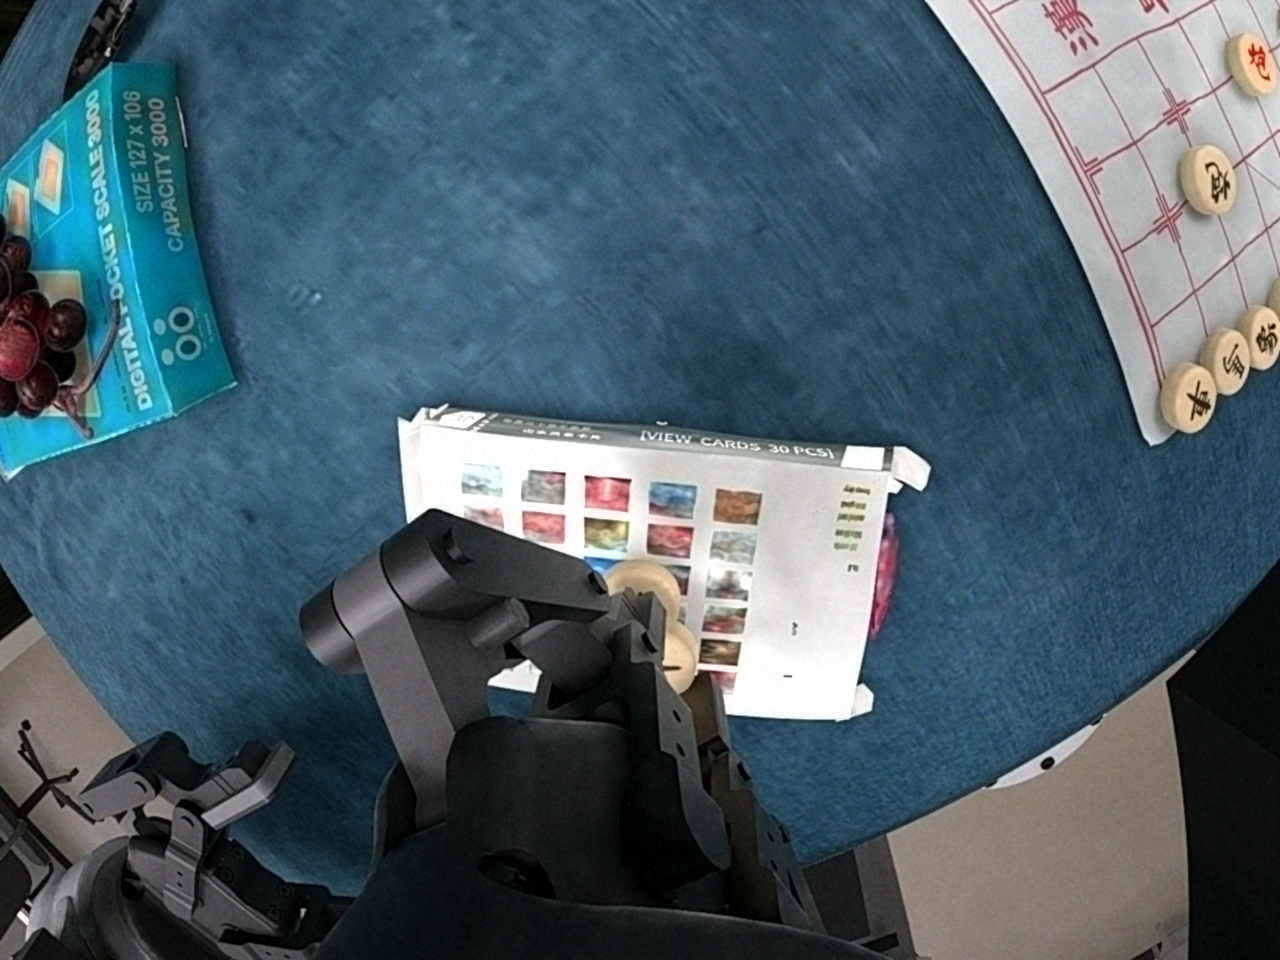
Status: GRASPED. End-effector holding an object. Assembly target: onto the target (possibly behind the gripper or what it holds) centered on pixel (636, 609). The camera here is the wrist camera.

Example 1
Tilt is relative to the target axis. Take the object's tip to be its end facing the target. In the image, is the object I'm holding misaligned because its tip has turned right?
Yes
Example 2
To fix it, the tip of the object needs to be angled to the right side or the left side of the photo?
It needs to be angled to the left side.
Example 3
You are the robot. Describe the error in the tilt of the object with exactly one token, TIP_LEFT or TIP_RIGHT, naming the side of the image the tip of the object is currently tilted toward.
TIP_RIGHT
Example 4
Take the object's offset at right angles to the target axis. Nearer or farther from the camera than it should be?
farther
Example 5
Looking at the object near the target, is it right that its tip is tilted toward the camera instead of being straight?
No
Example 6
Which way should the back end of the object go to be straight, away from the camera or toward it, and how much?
Away from the camera, 6 degrees.
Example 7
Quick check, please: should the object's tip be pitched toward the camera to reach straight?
Yes
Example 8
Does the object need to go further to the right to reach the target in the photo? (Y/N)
N
